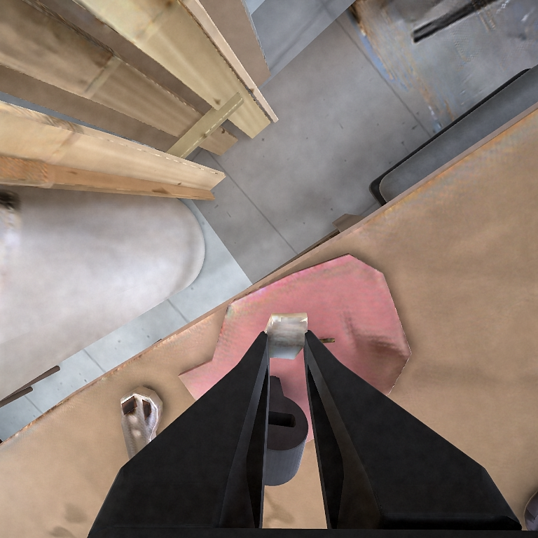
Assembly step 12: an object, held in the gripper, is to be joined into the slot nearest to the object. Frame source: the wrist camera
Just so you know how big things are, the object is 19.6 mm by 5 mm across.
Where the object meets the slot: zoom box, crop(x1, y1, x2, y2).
crop(100, 270, 360, 530)
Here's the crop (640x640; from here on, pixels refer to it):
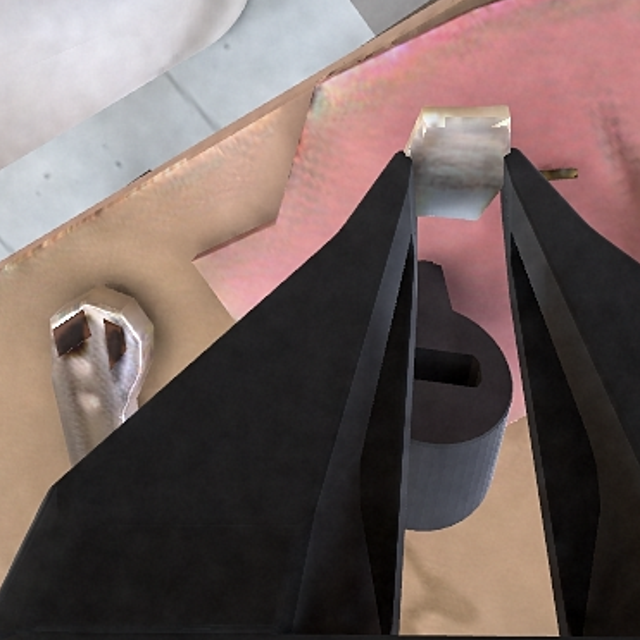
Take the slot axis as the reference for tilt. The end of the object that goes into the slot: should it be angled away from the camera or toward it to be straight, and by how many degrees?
Toward the camera, 18°
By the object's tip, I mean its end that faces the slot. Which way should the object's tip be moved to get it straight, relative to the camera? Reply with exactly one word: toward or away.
toward
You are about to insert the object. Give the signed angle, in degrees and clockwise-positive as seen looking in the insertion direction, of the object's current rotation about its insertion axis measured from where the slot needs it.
-4°
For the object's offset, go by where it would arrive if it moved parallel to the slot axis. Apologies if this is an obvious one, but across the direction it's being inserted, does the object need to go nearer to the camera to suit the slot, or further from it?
further
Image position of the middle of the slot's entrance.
[429, 364]
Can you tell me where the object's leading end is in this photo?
[445, 210]
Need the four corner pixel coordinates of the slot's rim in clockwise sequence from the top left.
[379, 341], [479, 356], [483, 388], [376, 373]
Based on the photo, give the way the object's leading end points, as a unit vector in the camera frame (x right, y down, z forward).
[-0.13, 0.83, 0.55]
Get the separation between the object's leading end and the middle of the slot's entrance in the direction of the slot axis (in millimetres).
44.3 mm
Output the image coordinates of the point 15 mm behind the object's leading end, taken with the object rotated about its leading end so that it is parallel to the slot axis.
[458, 140]
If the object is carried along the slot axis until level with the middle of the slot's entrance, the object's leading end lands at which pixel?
[409, 393]
